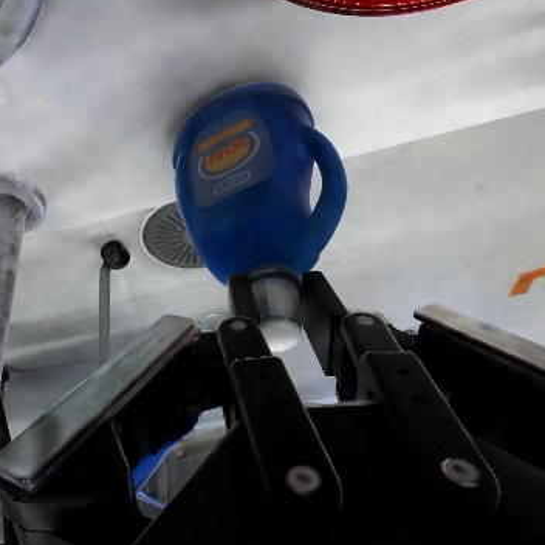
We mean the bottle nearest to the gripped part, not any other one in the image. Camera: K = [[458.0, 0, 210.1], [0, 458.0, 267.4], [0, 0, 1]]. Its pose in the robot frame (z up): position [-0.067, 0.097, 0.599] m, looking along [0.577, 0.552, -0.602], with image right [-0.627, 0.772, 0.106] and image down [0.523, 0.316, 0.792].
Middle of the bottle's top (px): (267, 279)
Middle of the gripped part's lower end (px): (269, 288)
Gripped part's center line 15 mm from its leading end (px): (273, 317)
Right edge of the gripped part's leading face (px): (303, 283)
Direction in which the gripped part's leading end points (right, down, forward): [0.01, -0.67, 0.75]
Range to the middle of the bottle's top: 18.4 cm
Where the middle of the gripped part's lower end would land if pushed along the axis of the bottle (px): (267, 278)
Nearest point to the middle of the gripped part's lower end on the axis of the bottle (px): (269, 289)
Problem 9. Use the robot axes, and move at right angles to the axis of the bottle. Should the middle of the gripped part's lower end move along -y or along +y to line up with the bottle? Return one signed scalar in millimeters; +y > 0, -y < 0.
0.4
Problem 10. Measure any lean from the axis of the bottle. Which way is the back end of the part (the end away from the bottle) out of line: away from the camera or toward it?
Toward it
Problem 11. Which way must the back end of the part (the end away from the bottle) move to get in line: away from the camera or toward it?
Away from the camera
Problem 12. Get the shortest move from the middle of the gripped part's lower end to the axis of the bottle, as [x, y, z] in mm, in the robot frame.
[0.3, 0.4, 0.0]
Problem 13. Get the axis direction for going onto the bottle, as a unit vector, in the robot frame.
[0.00, 0.00, -1.00]
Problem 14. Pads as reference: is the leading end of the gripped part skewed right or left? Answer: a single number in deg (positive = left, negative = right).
-4
